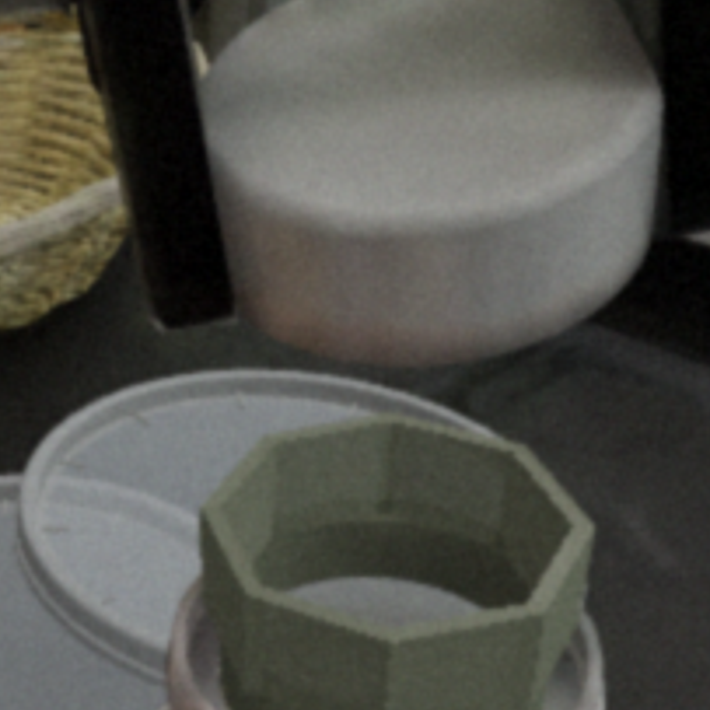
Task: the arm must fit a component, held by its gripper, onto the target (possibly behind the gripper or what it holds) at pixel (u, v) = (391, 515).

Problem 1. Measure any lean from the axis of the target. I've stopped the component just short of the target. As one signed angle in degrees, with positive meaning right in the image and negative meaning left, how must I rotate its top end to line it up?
4°
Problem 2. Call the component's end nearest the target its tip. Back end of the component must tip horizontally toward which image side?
Right
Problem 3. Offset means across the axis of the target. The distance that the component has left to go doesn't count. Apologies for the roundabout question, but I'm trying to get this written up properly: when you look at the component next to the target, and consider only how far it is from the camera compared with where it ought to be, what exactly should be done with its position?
Move it closer to the camera
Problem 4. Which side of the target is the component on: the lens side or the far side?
the far side
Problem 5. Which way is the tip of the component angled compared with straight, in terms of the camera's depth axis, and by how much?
Away from the camera, 13°
